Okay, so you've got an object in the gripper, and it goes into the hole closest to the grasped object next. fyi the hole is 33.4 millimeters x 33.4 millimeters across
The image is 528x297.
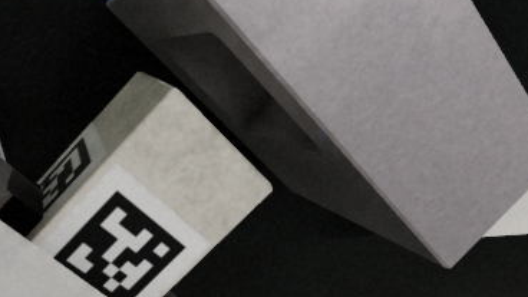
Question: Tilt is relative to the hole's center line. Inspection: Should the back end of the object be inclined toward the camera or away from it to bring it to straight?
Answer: The back end should be inclined 4° toward the camera.
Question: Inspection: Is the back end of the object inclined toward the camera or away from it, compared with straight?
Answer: The back end is inclined 4° away from the camera.
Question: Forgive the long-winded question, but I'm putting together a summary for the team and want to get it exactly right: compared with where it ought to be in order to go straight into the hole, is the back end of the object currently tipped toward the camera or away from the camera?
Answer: Away
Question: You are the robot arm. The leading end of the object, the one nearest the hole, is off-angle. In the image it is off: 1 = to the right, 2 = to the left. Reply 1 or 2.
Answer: 1
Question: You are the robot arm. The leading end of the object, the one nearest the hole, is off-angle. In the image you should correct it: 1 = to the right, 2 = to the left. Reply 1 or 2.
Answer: 2
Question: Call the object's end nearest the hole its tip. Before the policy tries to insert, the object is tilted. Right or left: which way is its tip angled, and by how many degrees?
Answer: Right, 3 degrees
